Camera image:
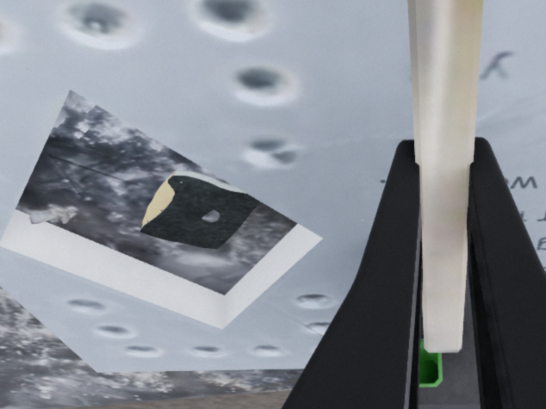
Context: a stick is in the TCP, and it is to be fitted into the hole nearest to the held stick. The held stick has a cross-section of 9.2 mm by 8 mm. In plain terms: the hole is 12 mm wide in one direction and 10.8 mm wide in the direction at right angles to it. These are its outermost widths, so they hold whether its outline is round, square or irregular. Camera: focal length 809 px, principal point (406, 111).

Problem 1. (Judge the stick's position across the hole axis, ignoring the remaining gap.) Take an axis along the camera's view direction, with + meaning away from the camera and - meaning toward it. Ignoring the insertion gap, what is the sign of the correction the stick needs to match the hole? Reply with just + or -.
-
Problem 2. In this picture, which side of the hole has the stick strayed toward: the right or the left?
It has strayed toward the right.
